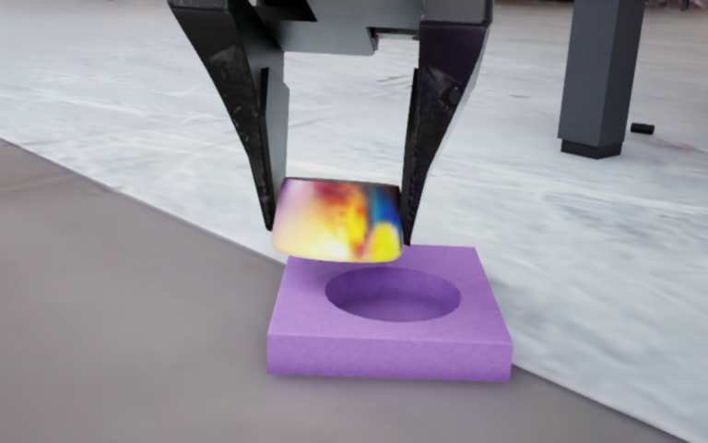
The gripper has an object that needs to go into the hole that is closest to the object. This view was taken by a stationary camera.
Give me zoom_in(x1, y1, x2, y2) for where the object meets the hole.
zoom_in(140, 0, 570, 430)
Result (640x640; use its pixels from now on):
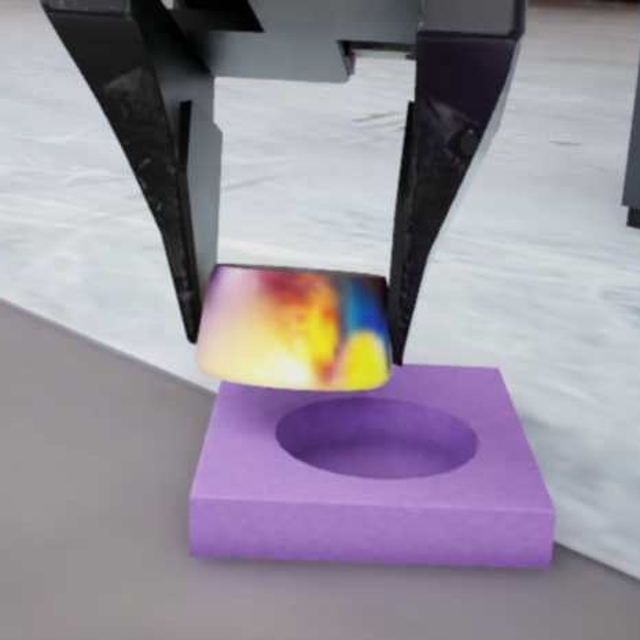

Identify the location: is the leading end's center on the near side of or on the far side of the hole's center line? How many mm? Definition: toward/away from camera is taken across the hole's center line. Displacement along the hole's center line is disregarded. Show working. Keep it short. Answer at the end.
Leading end at (292, 376), hole at (376, 434)
Gap along the axis ≈ 15.8 mm
Pushed straight in, it lands at (291, 427)
Its miss has a component of 2.8 px to the far side
Scale that way ≈ 1.38 px/mm
Offset = 2.8 / 1.38 = 2.0 mm
Final answer: Far side, 2.0 mm

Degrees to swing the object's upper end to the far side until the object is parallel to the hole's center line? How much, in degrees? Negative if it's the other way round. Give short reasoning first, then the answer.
If it were straight, the object would be seen about 69° from end-on
It's seen about 83° from end-on
Its upper end leans 83 - 69 = 14° to the far side, so its leading end points to the near side
Final answer: -14

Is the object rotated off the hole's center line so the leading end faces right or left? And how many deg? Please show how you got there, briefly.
Leading end at (292, 376)
30 mm back along its center line: (300, 270)
If it were straight, that would be at (296, 273)
The difference has a component of 2.8 px right
At about 3.6 px/mm, that's 2.8 / 3.6 = 0.8 mm
Its upper end leans asin(0.8 / 30) = 2° that way, so its leading end points left
Final answer: Left, 2 deg

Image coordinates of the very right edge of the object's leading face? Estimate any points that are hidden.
(388, 383)

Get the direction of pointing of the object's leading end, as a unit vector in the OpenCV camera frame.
[-0.07, 0.99, 0.09]
